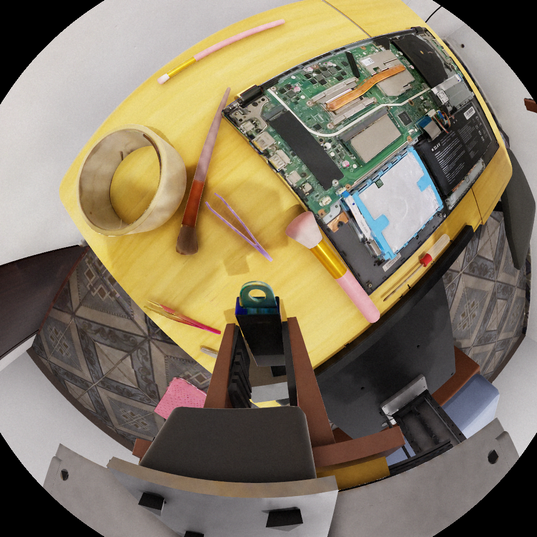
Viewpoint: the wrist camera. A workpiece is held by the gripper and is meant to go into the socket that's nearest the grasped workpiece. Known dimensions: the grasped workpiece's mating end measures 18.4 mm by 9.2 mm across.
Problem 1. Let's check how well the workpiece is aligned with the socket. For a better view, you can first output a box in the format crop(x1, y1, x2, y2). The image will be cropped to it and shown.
crop(180, 270, 340, 430)
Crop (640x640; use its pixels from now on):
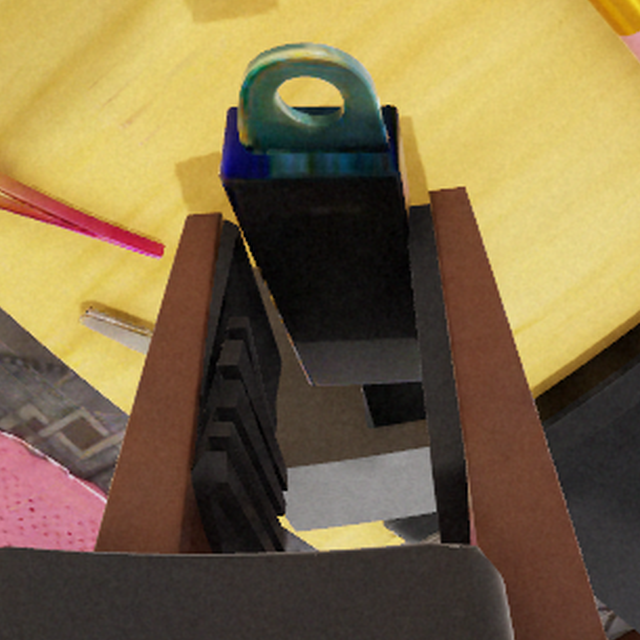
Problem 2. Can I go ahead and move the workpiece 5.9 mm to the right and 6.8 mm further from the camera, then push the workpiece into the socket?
No. Swing the workpiece's back end 5° further from the camera, pivoting on its leading end. Turn it 7° anticlockwise, as seen from its back end. Then make that move, and slide it straight in.
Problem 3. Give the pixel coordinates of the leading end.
[369, 358]
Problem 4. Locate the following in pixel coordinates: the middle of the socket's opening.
[415, 397]
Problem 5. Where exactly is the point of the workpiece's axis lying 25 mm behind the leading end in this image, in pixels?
[350, 278]
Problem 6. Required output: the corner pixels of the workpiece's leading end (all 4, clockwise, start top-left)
[311, 335], [427, 328], [430, 382], [309, 388]
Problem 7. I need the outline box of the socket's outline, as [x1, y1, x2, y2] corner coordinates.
[361, 365, 471, 429]
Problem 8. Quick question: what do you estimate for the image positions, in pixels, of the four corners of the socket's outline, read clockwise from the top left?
[361, 383], [461, 365], [471, 410], [367, 429]
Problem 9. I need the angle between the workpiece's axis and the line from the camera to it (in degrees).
25
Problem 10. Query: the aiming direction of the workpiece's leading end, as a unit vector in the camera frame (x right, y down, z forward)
[0.11, 0.75, 0.65]
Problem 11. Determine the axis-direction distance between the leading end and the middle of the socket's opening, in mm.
30.1
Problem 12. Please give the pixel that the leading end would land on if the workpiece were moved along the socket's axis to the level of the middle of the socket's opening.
[391, 436]
